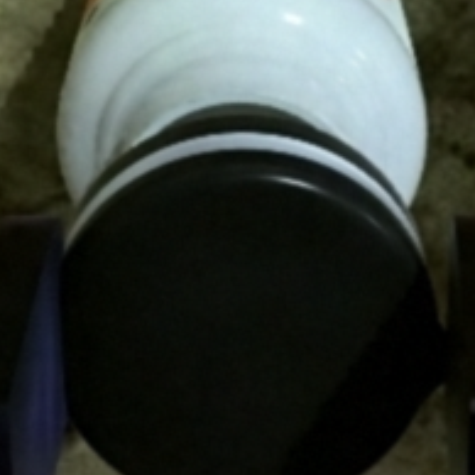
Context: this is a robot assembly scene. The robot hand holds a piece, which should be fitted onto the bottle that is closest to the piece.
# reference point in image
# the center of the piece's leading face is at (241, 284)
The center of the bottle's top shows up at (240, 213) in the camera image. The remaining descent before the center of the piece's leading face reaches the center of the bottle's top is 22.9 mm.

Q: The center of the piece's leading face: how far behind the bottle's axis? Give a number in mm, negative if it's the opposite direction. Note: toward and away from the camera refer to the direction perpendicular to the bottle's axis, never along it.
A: -2.4
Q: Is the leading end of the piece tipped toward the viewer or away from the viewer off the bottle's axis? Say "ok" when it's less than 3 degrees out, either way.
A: ok
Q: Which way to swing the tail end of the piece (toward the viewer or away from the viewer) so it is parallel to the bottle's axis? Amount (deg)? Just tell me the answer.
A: 0 degrees
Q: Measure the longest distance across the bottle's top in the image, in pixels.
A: 258
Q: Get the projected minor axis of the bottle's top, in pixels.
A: 234
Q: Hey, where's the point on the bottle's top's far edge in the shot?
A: (237, 330)
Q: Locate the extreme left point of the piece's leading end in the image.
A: (57, 281)
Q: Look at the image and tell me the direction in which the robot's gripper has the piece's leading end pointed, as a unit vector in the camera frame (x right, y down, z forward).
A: [-0.01, -0.28, 0.96]
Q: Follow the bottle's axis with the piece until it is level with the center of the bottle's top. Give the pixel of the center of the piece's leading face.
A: (243, 196)
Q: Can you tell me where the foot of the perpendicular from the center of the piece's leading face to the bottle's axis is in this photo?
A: (237, 303)
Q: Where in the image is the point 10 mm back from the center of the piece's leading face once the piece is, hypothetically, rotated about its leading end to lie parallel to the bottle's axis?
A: (240, 329)
